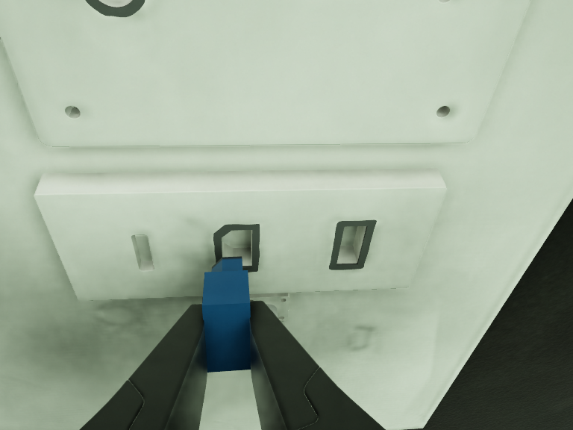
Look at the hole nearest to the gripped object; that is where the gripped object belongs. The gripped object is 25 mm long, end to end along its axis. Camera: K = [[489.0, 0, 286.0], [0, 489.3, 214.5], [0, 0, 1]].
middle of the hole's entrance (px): [237, 249]
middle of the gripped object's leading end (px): [227, 282]
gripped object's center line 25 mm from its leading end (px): [227, 337]
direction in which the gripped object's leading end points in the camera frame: [-0.11, -0.43, 0.90]
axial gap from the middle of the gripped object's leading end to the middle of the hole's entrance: 12.9 mm
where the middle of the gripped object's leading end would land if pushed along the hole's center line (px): [227, 249]
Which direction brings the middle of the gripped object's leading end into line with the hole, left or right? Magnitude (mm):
right, 3.0 mm
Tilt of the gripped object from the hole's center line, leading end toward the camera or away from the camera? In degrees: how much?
away, 20°
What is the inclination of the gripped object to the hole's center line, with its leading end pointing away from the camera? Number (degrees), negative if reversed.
20
